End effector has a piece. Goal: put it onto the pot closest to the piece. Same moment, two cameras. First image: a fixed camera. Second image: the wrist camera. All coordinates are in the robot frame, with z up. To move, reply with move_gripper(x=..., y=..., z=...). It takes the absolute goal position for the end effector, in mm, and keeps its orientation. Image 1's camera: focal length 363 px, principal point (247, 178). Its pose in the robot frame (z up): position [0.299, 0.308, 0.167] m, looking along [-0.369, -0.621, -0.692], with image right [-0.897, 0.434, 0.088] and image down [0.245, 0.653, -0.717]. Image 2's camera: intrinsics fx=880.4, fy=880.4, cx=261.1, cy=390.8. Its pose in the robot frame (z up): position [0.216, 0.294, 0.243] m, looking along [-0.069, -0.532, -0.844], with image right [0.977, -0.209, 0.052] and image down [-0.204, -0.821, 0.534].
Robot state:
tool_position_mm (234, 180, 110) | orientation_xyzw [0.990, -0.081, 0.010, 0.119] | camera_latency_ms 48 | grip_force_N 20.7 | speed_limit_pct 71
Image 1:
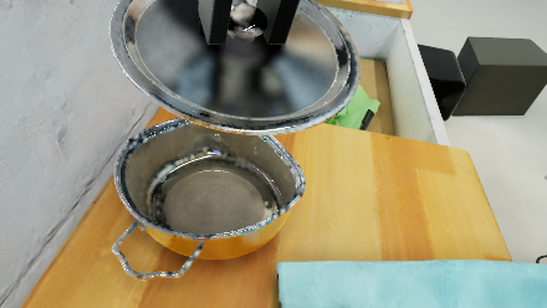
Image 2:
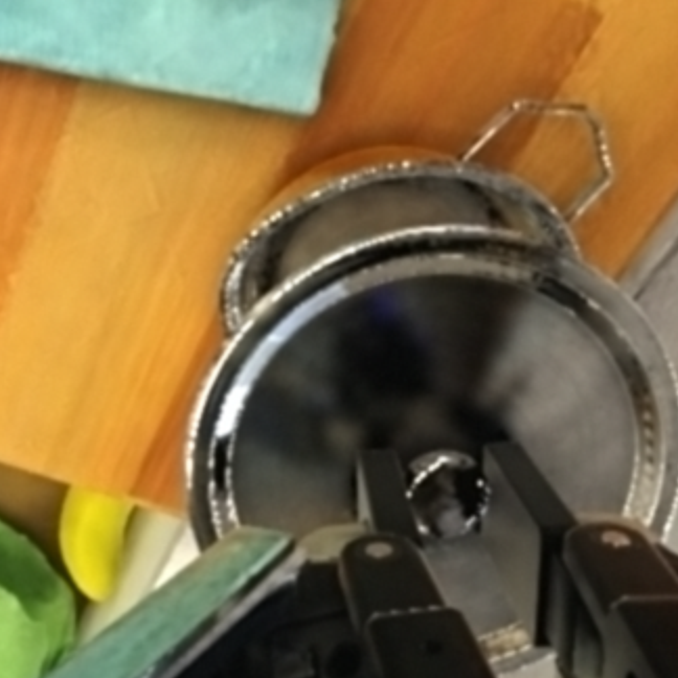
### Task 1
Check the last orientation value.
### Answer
[0.990, -0.081, 0.010, 0.119]
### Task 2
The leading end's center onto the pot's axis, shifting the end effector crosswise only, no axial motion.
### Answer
move_gripper(x=241, y=170, z=110)
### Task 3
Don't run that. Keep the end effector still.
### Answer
move_gripper(x=234, y=180, z=110)
